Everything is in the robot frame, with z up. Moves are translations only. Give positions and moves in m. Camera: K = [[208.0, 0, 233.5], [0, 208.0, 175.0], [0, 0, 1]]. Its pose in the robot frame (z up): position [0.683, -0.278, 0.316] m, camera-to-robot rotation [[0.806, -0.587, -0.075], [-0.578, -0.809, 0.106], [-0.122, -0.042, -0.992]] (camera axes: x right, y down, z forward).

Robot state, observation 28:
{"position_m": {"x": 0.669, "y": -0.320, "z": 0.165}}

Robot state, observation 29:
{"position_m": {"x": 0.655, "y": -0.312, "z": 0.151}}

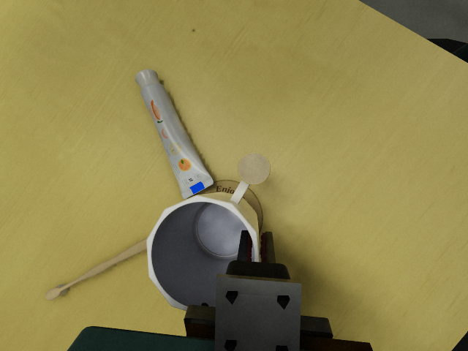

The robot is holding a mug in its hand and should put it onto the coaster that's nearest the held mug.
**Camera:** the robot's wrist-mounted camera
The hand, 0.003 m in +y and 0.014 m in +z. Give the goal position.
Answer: {"x": 0.655, "y": -0.309, "z": 0.165}
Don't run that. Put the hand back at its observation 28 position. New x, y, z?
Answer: {"x": 0.669, "y": -0.320, "z": 0.165}
